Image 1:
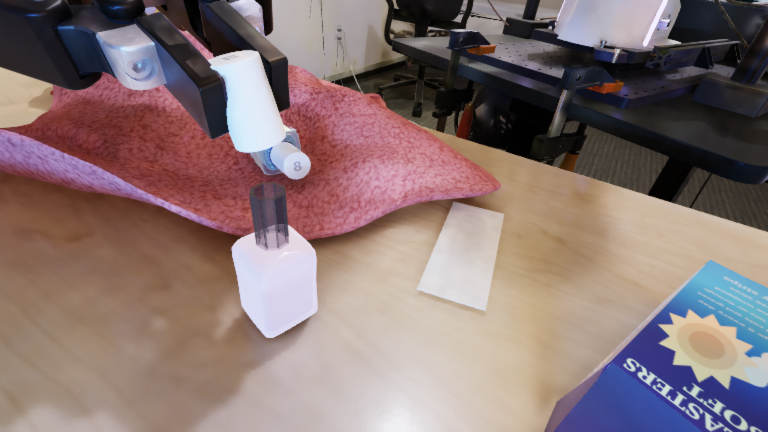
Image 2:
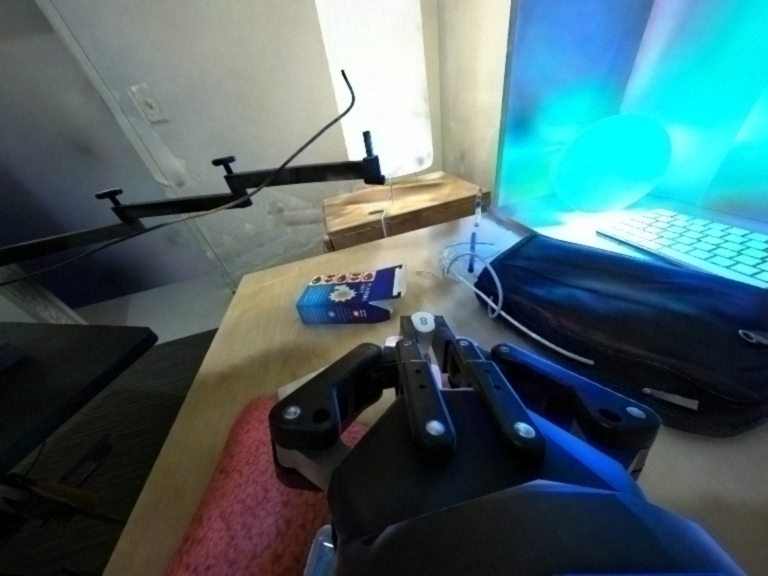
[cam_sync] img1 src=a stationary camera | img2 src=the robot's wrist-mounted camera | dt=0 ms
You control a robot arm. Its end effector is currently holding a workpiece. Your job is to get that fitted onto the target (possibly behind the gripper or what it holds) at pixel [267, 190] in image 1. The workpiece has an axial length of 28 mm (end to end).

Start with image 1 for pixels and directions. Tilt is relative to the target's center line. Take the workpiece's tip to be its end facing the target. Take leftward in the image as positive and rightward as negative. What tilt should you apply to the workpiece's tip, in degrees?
13°
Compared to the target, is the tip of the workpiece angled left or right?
Right.
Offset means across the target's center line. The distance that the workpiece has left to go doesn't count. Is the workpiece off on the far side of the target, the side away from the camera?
Yes
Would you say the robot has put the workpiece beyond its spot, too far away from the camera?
Yes
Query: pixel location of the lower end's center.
[261, 140]
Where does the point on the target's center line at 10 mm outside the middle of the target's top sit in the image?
[265, 166]
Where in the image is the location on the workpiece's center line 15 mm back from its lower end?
[245, 98]
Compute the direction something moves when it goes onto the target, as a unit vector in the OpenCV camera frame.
[-0.09, 0.82, 0.57]
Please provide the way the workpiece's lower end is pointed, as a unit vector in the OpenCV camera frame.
[0.14, 0.79, 0.60]
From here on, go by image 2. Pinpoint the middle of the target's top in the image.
[421, 357]
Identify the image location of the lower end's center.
[418, 344]
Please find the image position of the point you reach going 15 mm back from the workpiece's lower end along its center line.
[421, 332]
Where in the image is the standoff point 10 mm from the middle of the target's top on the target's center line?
[420, 349]
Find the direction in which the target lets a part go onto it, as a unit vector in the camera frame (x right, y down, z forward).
[0.17, 0.79, 0.58]
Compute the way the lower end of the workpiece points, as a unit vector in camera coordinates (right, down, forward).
[-0.02, 0.72, 0.70]
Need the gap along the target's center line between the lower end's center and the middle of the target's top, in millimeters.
18.9
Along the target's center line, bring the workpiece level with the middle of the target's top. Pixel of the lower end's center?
[421, 360]
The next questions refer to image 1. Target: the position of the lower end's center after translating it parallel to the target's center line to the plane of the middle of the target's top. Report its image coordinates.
[266, 187]
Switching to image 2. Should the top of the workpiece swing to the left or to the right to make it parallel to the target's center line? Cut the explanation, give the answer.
Left
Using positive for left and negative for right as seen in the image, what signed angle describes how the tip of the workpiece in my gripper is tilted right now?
11°
